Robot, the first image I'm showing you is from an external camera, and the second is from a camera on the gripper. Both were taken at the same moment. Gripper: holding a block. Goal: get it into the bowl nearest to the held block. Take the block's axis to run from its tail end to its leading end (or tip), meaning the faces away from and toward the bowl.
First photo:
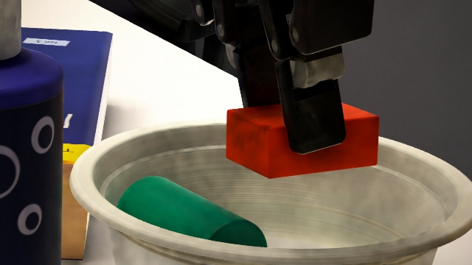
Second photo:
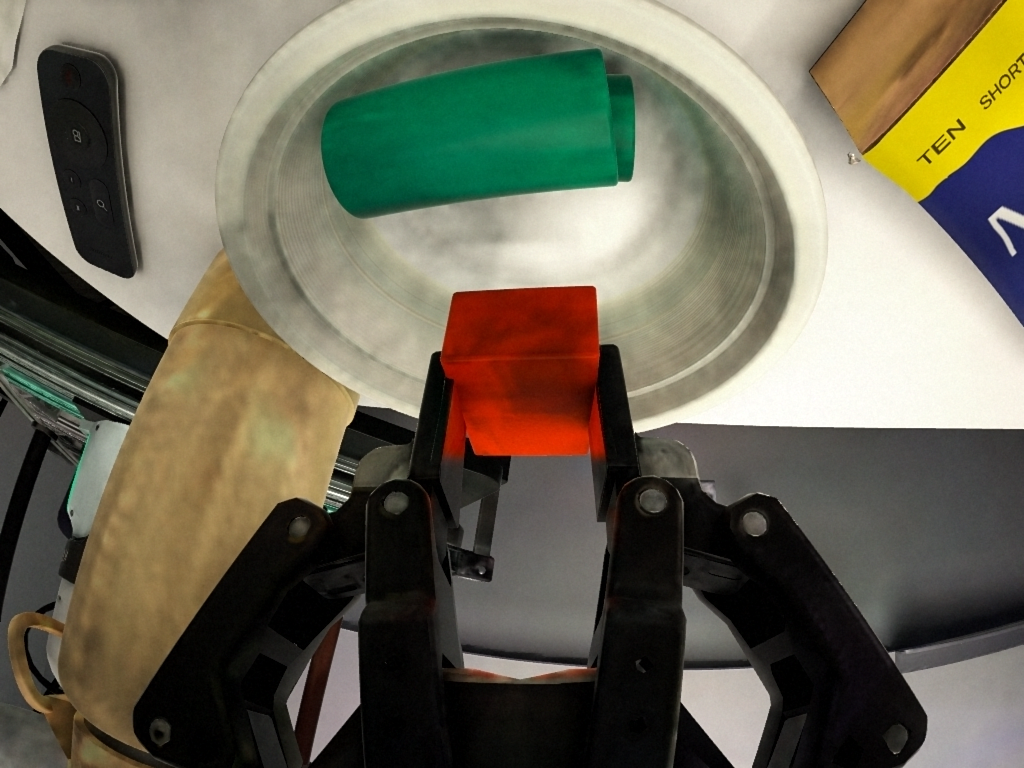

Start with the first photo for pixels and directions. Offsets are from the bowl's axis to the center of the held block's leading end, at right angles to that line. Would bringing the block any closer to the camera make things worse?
No

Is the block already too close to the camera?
No

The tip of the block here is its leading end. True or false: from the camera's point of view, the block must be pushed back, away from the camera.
False

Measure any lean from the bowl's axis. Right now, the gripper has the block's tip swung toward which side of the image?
Right

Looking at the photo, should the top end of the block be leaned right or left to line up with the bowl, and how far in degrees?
Right, 2.1°

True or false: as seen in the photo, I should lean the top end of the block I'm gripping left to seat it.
False

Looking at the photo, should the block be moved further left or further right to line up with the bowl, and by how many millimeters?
Further left, 9.3 mm

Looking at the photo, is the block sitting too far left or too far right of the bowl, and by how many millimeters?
Too far right, 9.3 mm

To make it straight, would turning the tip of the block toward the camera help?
No

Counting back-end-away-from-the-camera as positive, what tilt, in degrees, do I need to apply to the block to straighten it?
-3.0 degrees

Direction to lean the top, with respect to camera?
Toward the camera.
